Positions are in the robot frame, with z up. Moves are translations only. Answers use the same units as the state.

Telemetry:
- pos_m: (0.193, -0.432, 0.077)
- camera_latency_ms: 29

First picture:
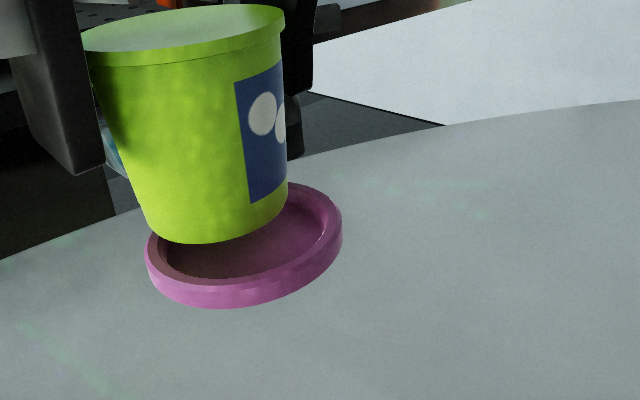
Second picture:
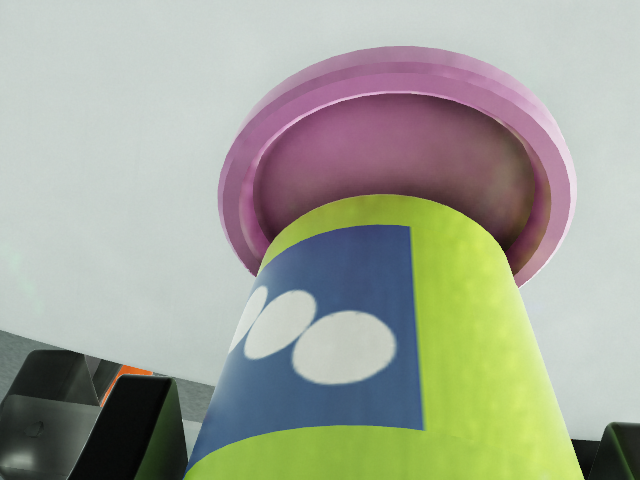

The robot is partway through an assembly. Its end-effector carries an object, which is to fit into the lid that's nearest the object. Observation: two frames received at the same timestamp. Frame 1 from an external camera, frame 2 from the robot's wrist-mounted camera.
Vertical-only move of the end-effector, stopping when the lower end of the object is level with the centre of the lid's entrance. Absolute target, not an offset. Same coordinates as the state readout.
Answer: (0.193, -0.432, 0.075)

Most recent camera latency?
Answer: 29 ms
